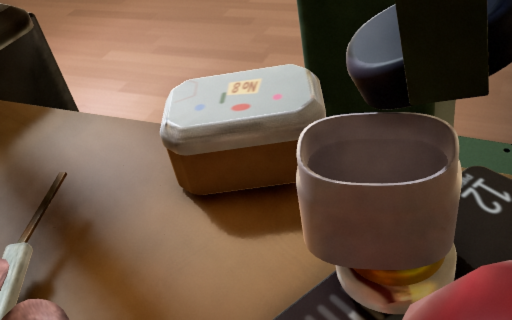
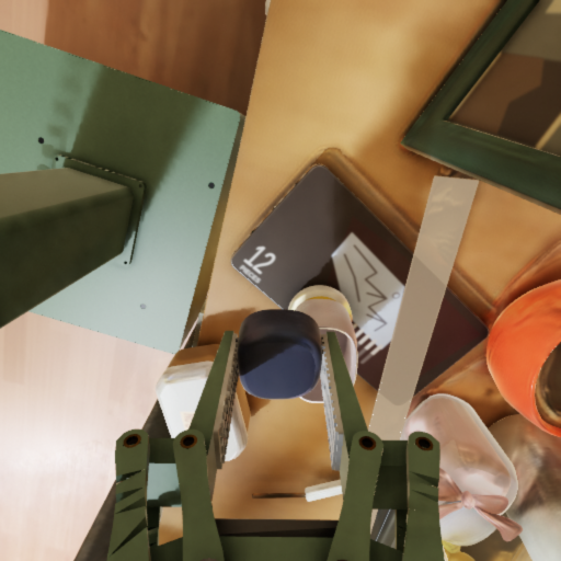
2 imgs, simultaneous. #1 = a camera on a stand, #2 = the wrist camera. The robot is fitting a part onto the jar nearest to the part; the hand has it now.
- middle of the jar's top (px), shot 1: (375, 146)
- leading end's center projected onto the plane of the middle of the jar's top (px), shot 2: (281, 331)
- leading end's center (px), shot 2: (280, 345)
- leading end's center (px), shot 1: (442, 57)

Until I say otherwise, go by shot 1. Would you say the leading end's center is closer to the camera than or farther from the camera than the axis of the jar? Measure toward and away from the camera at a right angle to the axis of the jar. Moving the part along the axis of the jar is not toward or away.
farther

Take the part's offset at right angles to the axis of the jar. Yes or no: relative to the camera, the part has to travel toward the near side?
Yes
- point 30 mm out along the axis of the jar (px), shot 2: (328, 395)
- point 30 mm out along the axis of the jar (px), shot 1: (372, 71)
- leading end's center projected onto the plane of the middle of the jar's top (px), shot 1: (439, 99)

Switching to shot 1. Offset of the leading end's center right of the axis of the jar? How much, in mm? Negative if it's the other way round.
22.3

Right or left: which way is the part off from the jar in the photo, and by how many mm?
Right, 22.3 mm
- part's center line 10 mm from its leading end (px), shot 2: (280, 360)
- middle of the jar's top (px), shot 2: (324, 366)
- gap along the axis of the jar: 17.7 mm

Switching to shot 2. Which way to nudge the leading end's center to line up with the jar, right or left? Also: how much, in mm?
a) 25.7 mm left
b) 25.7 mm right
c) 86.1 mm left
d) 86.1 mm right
b

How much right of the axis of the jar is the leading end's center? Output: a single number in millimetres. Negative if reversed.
-25.7
